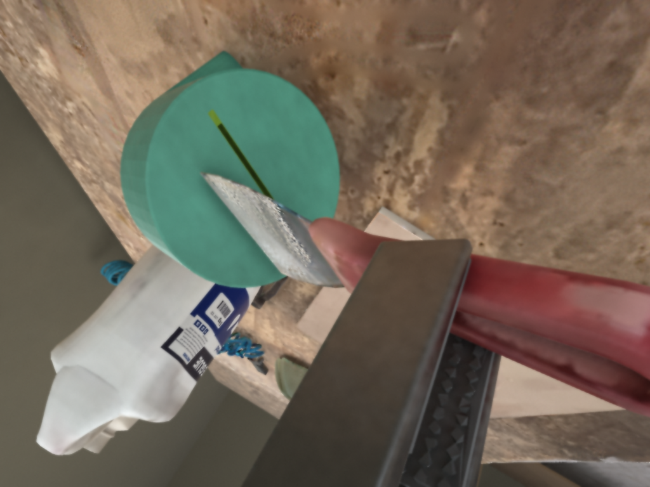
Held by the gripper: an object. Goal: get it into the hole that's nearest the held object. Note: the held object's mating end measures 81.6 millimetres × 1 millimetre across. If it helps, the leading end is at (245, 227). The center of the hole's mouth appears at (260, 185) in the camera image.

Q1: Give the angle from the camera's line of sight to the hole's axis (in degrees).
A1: 30

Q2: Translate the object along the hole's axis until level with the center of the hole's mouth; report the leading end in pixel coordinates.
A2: (242, 226)

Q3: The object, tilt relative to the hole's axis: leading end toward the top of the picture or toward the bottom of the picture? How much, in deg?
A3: 1° down

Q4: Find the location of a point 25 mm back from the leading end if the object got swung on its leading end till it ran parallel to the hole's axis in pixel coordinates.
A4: (266, 234)

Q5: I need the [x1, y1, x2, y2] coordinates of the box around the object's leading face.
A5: [200, 172, 282, 273]

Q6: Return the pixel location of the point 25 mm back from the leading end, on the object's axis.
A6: (264, 233)

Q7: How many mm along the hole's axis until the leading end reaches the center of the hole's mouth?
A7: 4 mm

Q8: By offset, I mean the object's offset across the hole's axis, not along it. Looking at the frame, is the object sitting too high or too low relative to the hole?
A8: Too low

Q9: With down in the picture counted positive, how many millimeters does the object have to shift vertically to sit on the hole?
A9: -27 mm

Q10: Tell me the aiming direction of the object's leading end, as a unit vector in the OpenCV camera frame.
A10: [-0.59, -0.17, 0.79]

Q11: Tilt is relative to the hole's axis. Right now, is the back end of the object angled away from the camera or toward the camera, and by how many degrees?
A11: Toward the camera, 3 degrees

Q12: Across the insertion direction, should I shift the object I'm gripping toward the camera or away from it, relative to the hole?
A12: I should shift it away from the camera.

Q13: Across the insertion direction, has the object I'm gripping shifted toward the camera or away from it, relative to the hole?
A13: It has shifted toward the camera.
